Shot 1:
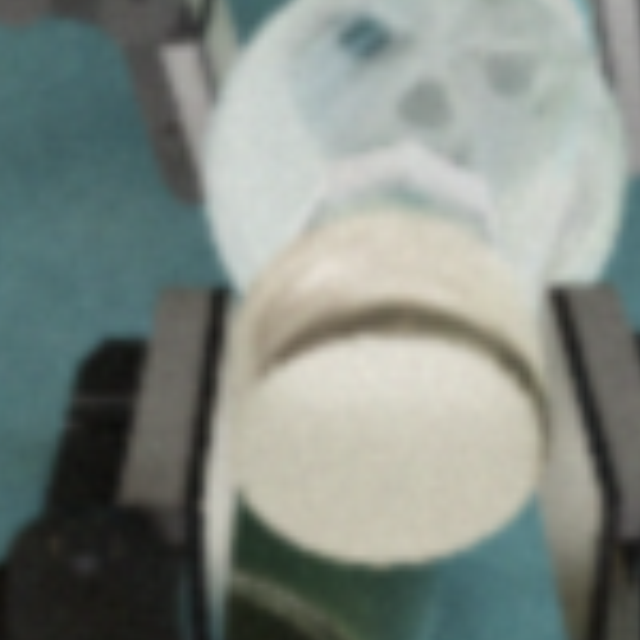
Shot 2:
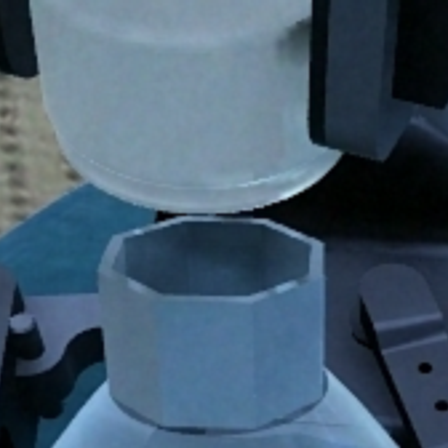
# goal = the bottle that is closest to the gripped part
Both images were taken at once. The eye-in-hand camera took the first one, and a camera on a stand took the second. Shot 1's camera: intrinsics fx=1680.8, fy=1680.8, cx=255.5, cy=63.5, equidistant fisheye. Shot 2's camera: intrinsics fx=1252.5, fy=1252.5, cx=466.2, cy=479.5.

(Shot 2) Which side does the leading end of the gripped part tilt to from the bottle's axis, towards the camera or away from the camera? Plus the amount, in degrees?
18 degrees away
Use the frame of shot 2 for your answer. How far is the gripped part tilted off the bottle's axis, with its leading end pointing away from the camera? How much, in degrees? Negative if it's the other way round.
18
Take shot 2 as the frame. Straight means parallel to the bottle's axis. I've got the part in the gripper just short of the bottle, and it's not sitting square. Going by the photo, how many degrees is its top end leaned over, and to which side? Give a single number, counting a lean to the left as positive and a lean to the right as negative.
2°
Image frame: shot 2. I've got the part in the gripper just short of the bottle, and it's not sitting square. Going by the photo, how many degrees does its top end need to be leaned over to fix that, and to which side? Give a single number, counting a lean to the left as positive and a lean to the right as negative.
-2°
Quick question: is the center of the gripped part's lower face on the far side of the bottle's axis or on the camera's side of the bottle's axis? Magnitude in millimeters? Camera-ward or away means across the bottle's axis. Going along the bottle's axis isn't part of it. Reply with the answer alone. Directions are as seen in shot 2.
0.2 mm to the camera's side
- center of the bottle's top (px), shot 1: (393, 285)
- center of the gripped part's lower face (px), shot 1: (383, 333)
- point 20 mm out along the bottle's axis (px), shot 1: (380, 349)
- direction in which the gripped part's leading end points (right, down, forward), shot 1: [0.03, -0.48, 0.88]
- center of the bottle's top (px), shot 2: (214, 255)
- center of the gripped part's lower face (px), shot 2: (205, 123)
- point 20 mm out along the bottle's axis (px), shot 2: (204, 72)
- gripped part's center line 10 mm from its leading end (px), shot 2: (198, 37)
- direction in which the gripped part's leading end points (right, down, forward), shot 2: [-0.09, 0.63, 0.77]
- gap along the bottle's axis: 14.8 mm
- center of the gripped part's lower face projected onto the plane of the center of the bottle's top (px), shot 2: (213, 256)
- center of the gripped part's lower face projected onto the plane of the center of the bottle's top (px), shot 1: (392, 287)
